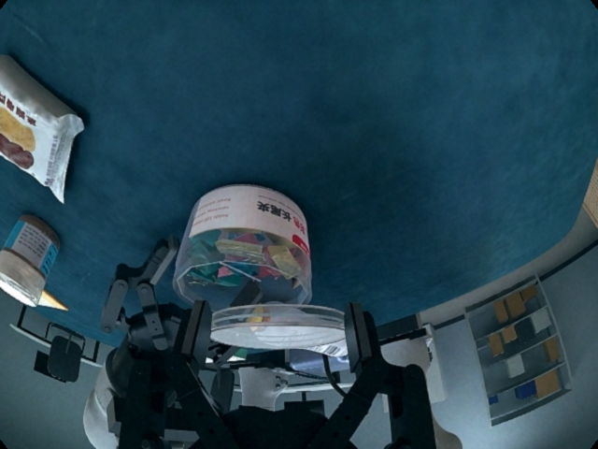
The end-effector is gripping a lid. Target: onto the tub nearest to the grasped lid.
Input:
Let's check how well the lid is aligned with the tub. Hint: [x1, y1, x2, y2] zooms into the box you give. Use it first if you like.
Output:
[130, 109, 470, 449]
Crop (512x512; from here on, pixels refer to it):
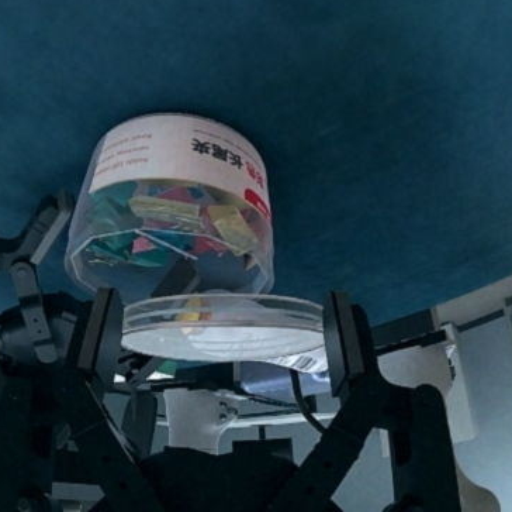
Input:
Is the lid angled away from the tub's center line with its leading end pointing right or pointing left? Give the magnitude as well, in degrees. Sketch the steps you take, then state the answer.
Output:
Leading end at (223, 323)
10 mm back along its center line: (224, 343)
If it were straight, that would be at (224, 343)
The difference has a component of 0.3 px right
At about 2.14 px/mm, that's 0.3 / 2.14 = 0.1 mm
Its back end leans asin(0.1 / 10) = 1° that way, so its leading end points left
Answer: 1 deg left
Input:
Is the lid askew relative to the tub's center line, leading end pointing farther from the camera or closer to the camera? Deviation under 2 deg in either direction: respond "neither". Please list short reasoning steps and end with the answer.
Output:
If it were straight, the lid would be seen about 72° from end-on
It's seen about 77° from end-on
Its back end leans 77 - 72 = 5° farther from the camera, so its leading end points closer to the camera
Answer: Closer
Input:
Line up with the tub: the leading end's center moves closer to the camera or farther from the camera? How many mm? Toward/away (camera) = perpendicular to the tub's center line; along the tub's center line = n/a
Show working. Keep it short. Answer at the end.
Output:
Leading end at (223, 323), tub at (168, 280)
Gap along the axis ≈ 15.0 mm
Pushed straight on, it lands at (223, 294)
Its miss has a component of 12.1 px farther from the camera
Scale that way ≈ 0.81 px/mm
Offset = 12.1 / 0.81 = 14.9 mm
Answer: 14.9 mm closer
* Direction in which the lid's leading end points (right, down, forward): [-0.04, -0.81, 0.58]
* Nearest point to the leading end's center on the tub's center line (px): (166, 311)
